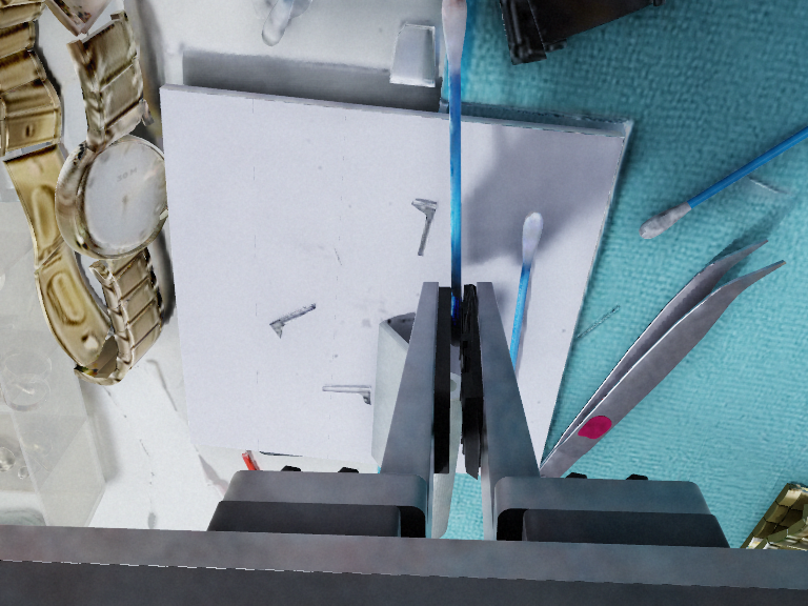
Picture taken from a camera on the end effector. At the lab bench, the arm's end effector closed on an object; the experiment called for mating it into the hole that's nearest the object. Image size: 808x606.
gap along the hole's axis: 11 mm
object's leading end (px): (456, 345)

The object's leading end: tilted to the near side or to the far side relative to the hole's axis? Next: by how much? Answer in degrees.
near side, 2 degrees

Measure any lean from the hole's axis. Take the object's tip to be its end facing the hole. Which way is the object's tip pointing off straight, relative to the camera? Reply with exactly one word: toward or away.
toward
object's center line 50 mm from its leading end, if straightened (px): (481, 154)
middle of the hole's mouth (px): (444, 384)

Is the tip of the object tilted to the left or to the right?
The tip is tilted to the right.

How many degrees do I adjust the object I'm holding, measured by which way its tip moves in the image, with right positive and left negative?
-6°
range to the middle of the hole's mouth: 18.3 cm

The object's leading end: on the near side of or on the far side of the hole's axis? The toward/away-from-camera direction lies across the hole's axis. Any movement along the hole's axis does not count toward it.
far side

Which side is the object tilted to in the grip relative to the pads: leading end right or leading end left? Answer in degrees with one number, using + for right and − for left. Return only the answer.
1
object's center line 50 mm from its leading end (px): (456, 150)
